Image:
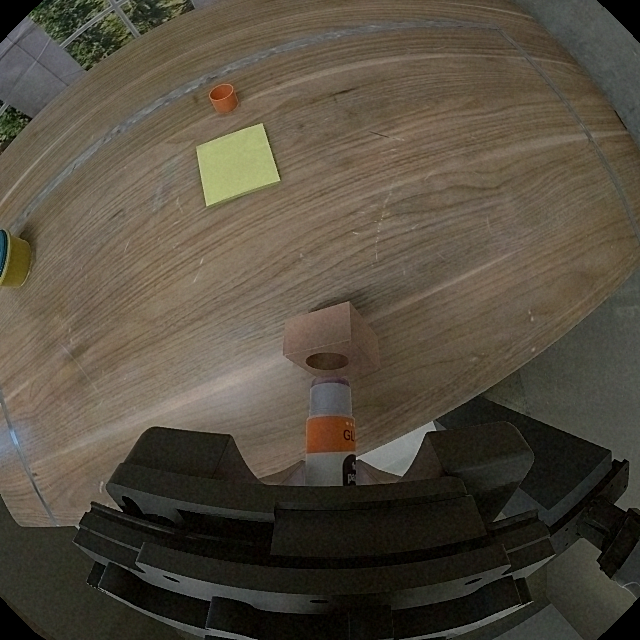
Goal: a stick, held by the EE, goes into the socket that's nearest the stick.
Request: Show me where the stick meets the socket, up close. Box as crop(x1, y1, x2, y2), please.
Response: crop(200, 300, 420, 520)
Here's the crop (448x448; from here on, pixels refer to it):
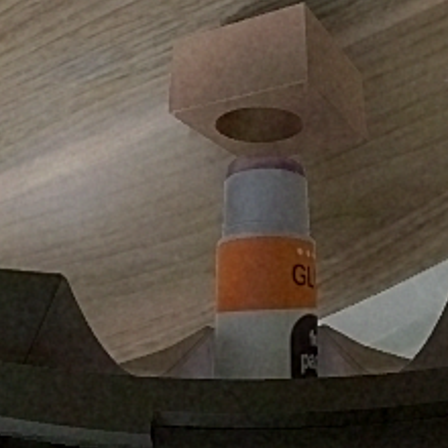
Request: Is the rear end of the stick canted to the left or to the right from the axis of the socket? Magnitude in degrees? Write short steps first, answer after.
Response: Leading end at (265, 165)
50 mm back along its center line: (266, 334)
If it were straight, that would be at (265, 334)
The difference has a component of 0.9 px to the right
At about 3.72 px/mm, that's 0.9 / 3.72 = 0.2 mm
Its rear end leans asin(0.2 / 50) = 0° that way
Final answer: 0°
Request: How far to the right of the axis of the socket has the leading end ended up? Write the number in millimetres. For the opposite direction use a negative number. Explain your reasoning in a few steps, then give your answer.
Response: Leading end at (265, 165), socket at (259, 126)
Gap along the axis ≈ 13.0 mm
Pushed straight in, it lands at (265, 126)
Its miss has a component of 5.6 px to the right
Scale that way ≈ 3.27 px/mm
Offset = 5.6 / 3.27 = 1.7 mm
Final answer: 1.7
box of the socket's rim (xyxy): [214, 106, 303, 142]
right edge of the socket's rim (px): (304, 125)
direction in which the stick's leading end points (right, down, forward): [0.01, -0.83, 0.57]
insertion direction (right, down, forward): [0.01, -0.85, 0.53]
